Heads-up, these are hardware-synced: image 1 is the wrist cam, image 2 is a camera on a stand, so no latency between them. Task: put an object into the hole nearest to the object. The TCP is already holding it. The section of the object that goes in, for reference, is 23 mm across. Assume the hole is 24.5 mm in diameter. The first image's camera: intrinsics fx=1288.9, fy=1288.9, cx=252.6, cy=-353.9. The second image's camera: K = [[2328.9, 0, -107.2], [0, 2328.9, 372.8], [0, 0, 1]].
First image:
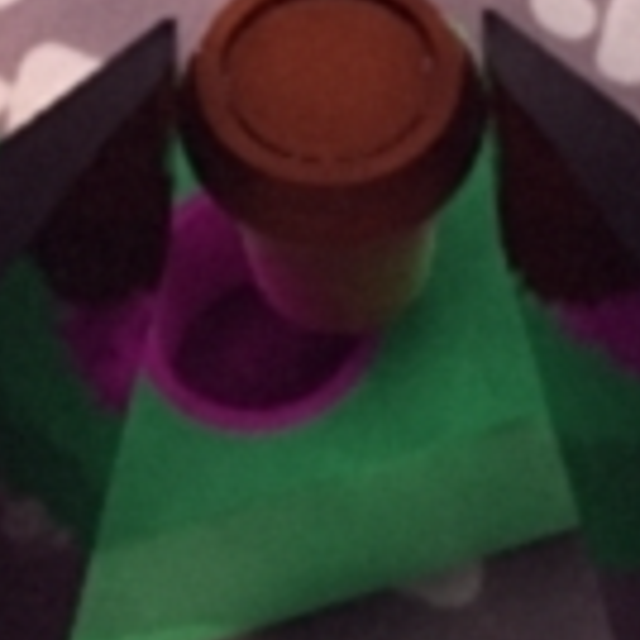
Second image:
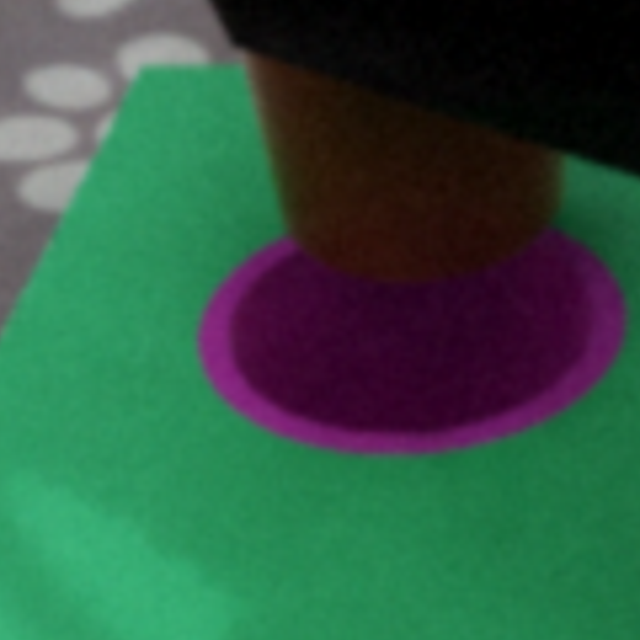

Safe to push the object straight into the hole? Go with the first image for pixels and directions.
No. Move the object 0.98 cm to the left and 0.19 cm toward the viewer. Then slide it straight in.
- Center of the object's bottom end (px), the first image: x=340, y=252
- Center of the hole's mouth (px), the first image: x=256, y=293
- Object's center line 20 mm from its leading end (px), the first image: x=333, y=141
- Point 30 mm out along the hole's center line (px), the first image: x=227, y=131
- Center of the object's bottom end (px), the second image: x=422, y=213
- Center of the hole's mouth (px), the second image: x=407, y=321
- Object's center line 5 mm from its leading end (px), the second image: x=416, y=153
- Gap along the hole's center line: 0.21 cm
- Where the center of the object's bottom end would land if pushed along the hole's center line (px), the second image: x=424, y=237
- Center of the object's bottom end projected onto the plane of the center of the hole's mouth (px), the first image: x=341, y=262
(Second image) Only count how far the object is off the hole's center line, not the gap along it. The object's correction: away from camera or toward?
Toward the camera.
